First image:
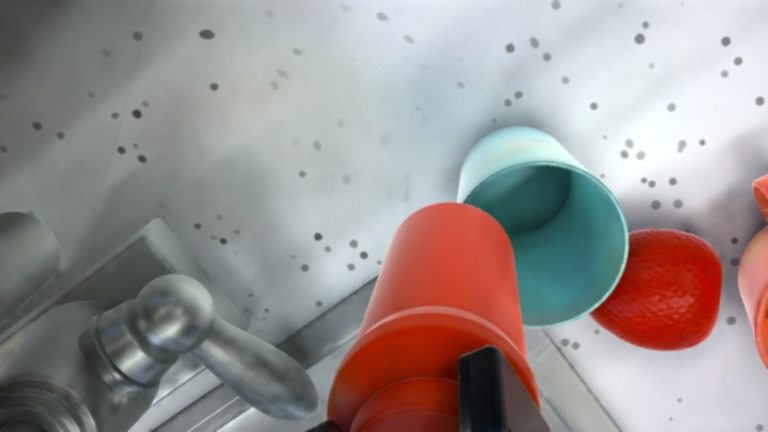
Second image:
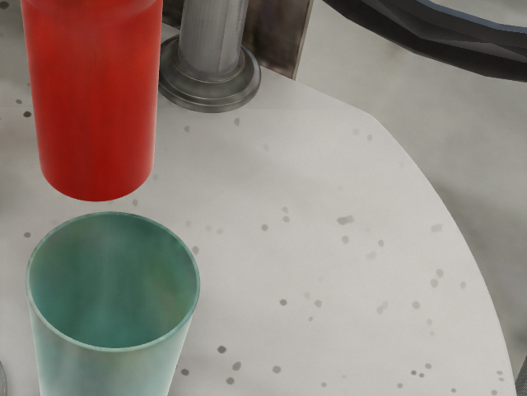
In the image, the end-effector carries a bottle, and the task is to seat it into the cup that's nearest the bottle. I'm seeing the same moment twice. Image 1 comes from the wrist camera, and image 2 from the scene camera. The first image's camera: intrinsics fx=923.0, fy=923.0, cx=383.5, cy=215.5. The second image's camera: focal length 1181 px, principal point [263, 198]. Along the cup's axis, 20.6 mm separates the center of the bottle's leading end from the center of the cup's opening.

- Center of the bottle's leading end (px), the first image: [450, 259]
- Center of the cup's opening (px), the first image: [538, 247]
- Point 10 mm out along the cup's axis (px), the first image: [543, 260]
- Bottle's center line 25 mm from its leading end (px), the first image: [446, 302]
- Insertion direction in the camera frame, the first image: [0.05, -0.31, 0.95]
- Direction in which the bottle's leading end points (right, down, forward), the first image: [0.11, -0.34, 0.93]
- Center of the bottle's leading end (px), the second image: [97, 163]
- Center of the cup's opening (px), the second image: [114, 277]
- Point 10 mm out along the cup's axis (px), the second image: [116, 255]
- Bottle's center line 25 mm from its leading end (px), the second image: [95, 95]
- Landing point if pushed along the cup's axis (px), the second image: [94, 211]
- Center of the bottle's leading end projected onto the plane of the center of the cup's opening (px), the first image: [449, 232]

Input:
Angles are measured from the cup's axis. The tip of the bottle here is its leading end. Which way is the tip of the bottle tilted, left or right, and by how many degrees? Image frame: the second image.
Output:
Right, 4 degrees

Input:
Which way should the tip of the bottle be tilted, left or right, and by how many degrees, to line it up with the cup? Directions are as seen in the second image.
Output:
Left, 4 degrees

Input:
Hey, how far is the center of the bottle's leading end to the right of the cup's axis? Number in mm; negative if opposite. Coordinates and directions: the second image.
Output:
-7

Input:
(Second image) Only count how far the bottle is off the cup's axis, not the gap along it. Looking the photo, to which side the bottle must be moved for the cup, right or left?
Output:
Right

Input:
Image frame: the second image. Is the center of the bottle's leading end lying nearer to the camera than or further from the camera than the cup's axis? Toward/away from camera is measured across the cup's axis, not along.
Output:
Further

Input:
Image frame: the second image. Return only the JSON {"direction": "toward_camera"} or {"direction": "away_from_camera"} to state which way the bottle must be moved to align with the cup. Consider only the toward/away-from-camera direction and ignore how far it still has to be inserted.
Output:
{"direction": "toward_camera"}

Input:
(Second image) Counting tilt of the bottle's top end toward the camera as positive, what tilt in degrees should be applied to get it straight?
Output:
2°

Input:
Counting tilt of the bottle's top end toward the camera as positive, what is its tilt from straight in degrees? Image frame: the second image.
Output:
-2°
